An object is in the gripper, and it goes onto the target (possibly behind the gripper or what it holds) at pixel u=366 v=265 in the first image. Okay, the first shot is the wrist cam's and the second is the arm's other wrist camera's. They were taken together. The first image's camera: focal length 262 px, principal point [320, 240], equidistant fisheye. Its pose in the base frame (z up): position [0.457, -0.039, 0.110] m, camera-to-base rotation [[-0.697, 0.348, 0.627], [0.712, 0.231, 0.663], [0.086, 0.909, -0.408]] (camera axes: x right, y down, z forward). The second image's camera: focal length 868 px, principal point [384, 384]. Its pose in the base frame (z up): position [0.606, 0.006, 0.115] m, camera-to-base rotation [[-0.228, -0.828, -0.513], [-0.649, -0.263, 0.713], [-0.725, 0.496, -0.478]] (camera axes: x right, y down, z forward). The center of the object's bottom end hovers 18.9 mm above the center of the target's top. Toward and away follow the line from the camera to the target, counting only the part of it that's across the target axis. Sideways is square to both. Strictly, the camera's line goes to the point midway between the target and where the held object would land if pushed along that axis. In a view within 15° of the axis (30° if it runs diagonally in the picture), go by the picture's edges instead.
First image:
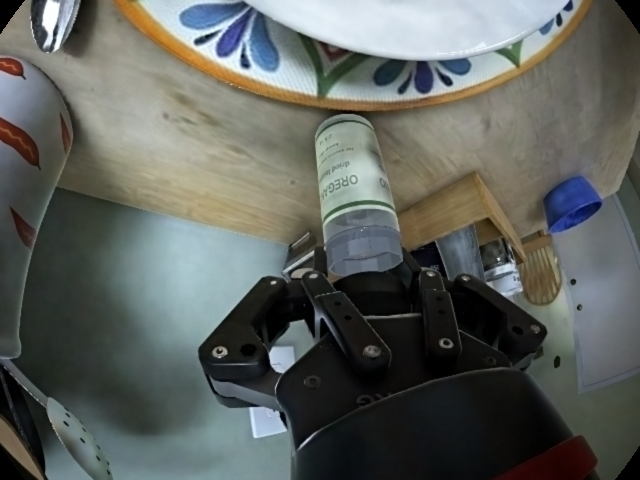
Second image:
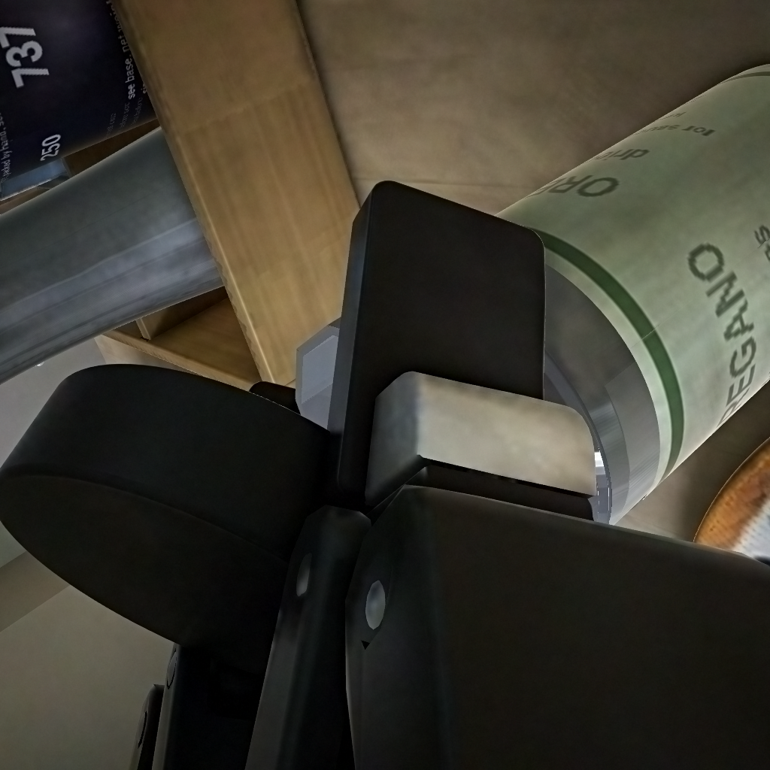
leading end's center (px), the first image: [365, 300]
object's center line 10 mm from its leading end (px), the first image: [367, 314]
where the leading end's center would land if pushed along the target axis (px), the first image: [361, 270]
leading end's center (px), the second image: [245, 496]
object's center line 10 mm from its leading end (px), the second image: [208, 569]
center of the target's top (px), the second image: [400, 476]
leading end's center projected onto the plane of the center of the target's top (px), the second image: [361, 416]
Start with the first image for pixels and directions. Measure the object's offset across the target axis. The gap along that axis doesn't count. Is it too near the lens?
No
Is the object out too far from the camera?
Yes
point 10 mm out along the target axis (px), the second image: [343, 519]
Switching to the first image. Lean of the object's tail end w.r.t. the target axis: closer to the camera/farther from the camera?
closer
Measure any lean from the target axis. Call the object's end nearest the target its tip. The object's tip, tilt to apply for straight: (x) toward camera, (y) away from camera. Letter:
x
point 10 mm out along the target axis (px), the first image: [368, 281]
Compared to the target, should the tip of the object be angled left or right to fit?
Right.
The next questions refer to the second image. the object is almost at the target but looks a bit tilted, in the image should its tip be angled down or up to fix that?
its tip should be angled down.
